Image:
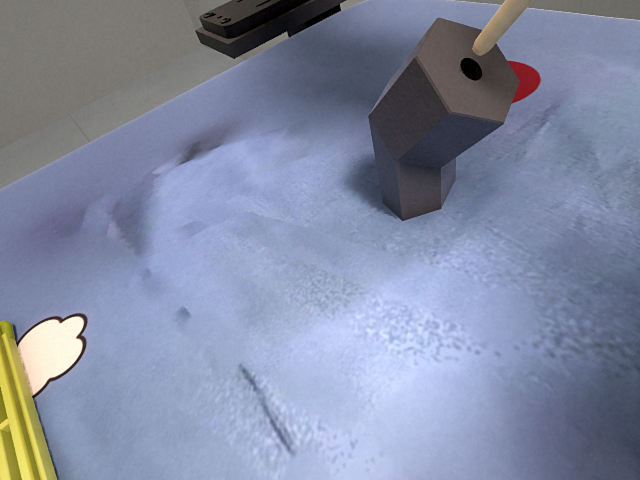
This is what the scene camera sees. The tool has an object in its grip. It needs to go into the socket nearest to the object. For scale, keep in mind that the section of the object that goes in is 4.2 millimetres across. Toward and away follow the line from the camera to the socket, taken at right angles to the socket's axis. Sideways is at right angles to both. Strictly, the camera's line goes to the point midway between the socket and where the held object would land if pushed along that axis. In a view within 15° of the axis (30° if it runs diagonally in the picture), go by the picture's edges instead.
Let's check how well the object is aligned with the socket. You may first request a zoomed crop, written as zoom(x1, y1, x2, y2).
zoom(400, 10, 510, 120)
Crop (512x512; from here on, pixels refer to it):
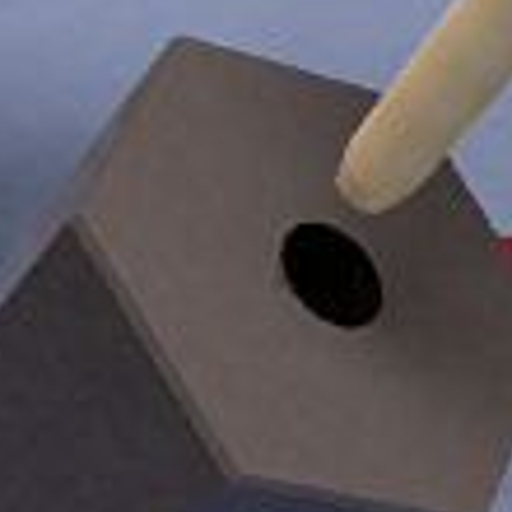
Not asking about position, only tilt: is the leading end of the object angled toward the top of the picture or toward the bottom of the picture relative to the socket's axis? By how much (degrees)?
5 degrees down
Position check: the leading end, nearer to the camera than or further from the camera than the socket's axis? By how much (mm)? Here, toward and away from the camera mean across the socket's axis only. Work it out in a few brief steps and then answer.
Leading end at [362, 190], socket at [332, 275]
Gap along the axis ≈ 5.6 mm
Pushed straight in, it lands at [287, 266]
Its miss has a component of 27.0 px nearer to the camera
Scale that way ≈ 12.78 px/mm
Offset = 27.0 / 12.78 = 2.1 mm
Final answer: 2.1 mm nearer
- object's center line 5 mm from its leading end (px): [432, 104]
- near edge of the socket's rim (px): [302, 305]
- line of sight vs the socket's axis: 55 degrees
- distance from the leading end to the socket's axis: 2.9 mm
